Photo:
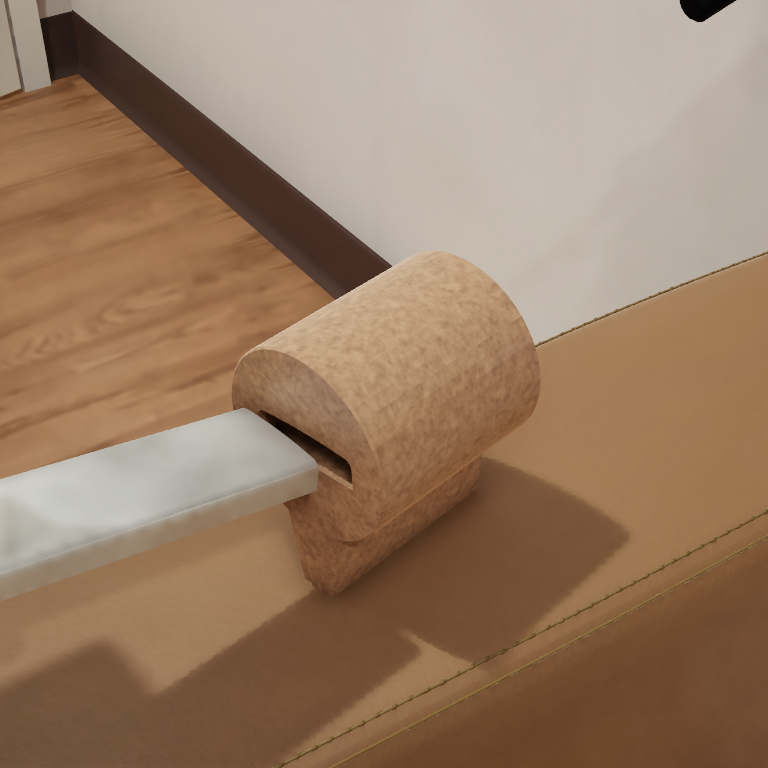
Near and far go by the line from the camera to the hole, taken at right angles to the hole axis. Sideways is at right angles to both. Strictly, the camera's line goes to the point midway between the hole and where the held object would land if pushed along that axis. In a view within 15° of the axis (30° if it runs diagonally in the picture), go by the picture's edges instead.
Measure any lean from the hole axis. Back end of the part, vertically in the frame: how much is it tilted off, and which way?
13°, up

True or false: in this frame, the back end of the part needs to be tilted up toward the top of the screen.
False

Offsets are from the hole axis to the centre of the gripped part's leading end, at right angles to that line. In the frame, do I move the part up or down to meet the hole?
down

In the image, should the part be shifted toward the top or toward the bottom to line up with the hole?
Toward the bottom

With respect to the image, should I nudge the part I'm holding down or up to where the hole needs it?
down
